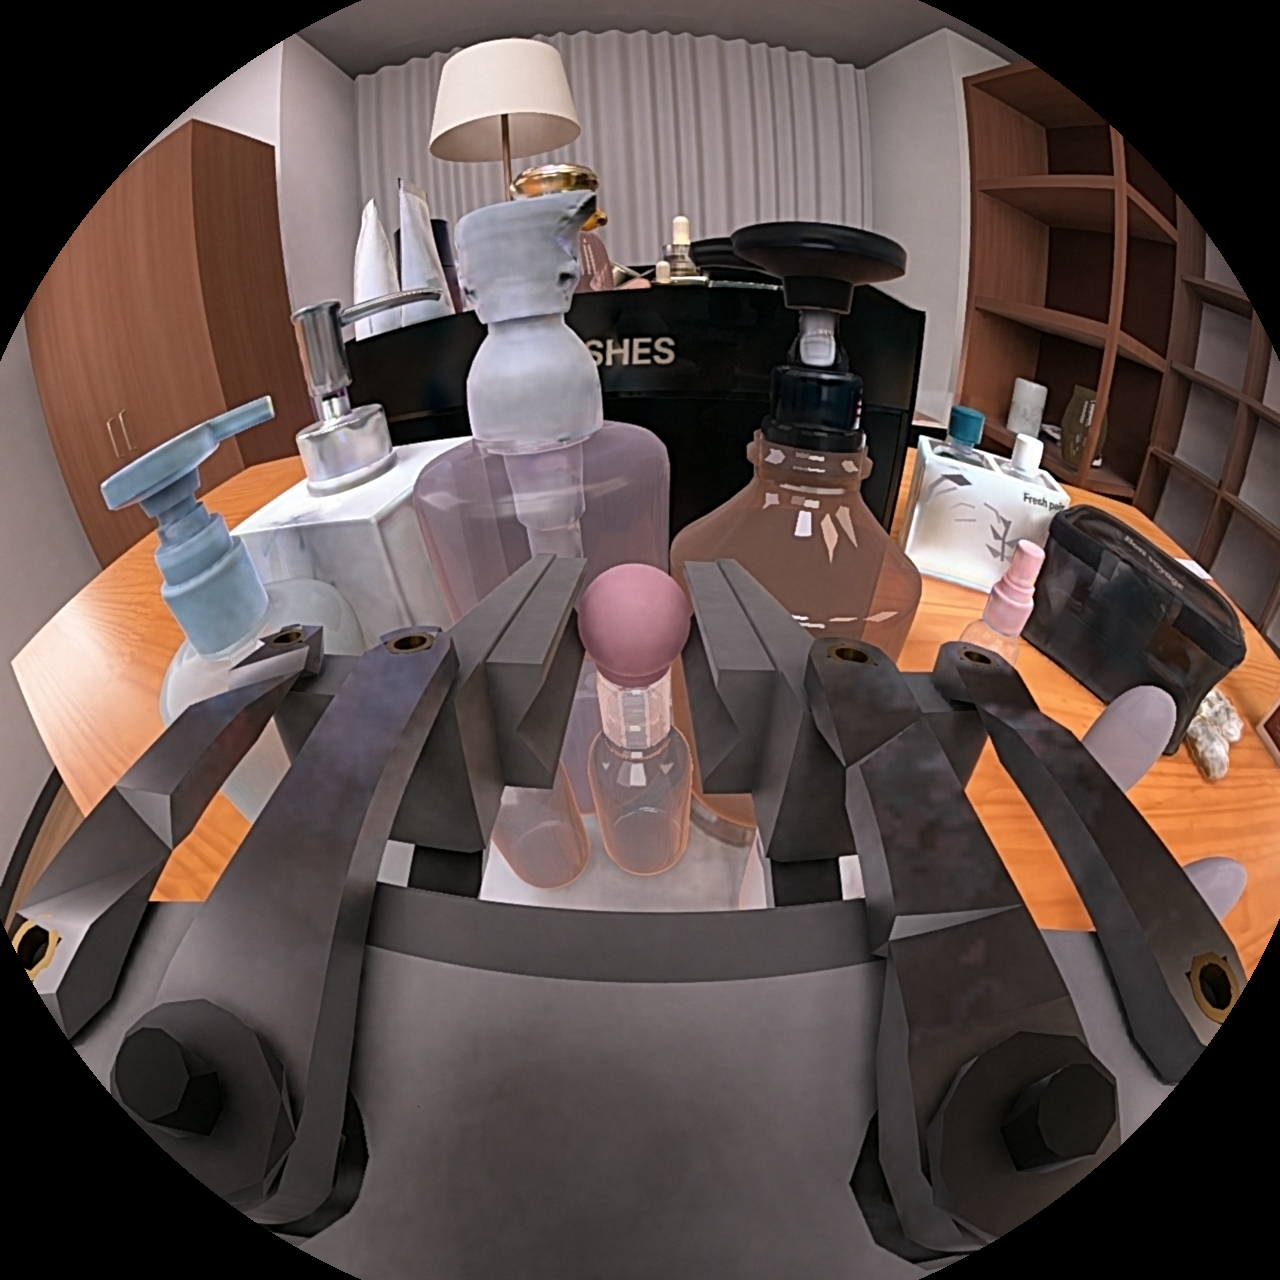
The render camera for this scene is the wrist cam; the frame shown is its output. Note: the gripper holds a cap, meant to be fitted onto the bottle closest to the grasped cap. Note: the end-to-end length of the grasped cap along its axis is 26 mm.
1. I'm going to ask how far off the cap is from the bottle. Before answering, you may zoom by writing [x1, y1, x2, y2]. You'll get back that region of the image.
[520, 470, 760, 710]
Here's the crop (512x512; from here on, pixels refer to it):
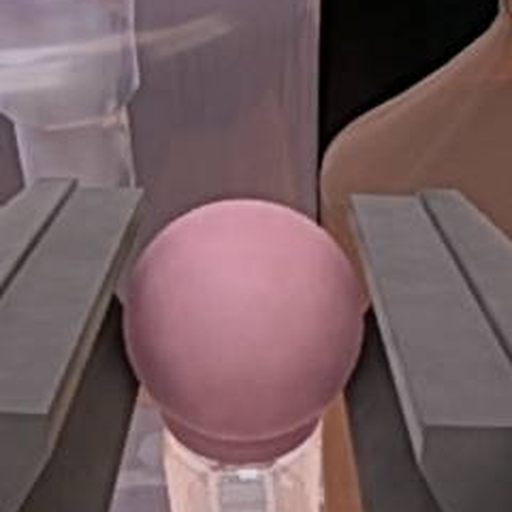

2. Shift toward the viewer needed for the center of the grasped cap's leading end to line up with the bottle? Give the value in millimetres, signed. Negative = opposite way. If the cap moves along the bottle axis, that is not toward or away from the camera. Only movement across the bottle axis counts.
2.3

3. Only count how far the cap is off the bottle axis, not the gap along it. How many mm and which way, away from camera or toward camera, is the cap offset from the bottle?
2.3 mm away from the camera.

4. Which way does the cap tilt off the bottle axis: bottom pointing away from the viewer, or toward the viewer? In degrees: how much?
away, 10°

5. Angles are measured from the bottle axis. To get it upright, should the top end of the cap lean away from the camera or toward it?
away

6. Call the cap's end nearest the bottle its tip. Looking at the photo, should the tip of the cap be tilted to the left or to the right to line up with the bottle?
To the right.

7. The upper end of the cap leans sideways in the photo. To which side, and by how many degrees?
Right, 4°

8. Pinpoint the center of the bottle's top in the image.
[241, 424]

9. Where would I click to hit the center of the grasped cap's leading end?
[241, 397]

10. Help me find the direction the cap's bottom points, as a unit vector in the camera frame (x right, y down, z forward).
[-0.03, 0.66, 0.75]

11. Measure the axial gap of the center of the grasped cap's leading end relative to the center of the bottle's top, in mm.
2.0 mm

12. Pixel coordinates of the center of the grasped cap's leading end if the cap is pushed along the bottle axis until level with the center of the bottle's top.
[242, 410]

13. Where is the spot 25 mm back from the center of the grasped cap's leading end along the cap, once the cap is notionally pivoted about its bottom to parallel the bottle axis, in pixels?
[227, 210]
